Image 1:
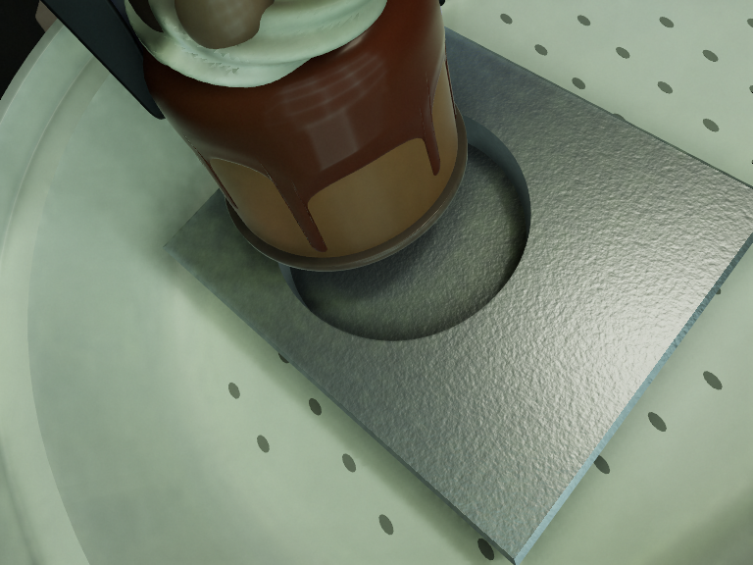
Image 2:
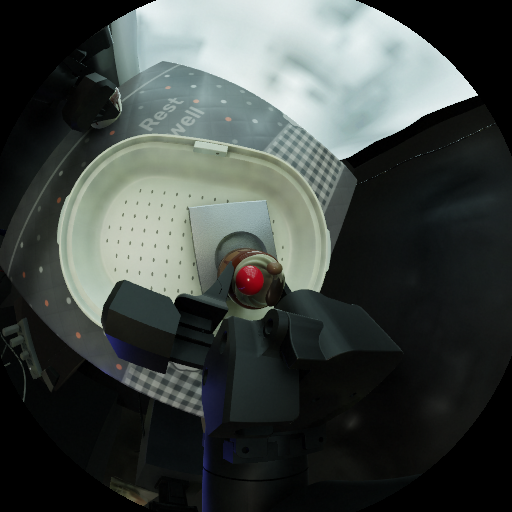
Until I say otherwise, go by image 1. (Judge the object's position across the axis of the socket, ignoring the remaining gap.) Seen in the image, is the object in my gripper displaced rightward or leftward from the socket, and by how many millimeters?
Leftward, 8.2 mm
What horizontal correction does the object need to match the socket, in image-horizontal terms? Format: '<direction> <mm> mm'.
right 8.2 mm
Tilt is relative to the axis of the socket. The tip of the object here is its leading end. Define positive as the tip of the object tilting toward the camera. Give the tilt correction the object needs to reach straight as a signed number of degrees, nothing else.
-5.4
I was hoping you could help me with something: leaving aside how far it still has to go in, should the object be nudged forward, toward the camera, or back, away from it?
forward
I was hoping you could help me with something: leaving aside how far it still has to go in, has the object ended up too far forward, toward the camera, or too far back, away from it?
back
